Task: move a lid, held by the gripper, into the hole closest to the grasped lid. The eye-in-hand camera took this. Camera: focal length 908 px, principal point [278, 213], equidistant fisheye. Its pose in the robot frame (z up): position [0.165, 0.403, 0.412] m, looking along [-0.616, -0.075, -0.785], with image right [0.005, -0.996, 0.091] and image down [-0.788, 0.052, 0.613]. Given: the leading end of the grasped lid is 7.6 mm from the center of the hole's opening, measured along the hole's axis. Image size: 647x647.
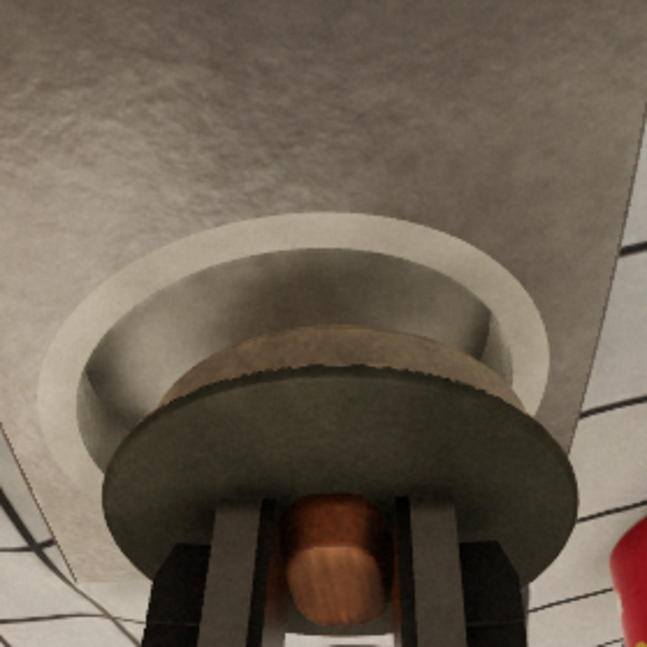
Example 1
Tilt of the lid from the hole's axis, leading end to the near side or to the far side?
Far side
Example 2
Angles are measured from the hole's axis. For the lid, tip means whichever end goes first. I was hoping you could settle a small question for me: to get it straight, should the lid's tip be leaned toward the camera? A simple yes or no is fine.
Yes
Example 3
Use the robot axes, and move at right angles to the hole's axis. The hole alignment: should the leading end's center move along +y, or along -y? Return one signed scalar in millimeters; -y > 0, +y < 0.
-5.0
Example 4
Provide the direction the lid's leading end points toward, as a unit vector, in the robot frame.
[-0.01, -0.15, -0.99]
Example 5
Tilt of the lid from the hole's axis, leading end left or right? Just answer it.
Right
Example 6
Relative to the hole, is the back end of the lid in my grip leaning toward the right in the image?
No
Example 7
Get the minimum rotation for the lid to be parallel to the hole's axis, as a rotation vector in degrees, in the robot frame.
[9, 0, 0]
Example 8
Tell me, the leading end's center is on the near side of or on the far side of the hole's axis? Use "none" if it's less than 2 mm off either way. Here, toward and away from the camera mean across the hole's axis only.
none
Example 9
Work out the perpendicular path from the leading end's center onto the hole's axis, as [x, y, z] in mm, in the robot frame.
[0.0, 5.0, 0.0]
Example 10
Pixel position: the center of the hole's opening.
[298, 416]
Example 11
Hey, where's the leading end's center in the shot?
[341, 457]
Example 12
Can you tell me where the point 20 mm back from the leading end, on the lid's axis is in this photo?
[338, 585]
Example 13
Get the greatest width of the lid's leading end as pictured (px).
383 px
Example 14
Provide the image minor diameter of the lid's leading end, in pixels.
234 px
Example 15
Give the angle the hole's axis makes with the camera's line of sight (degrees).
51.2 deg
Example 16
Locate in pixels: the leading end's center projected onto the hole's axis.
[304, 460]
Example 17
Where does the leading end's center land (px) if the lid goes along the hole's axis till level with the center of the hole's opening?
[333, 414]
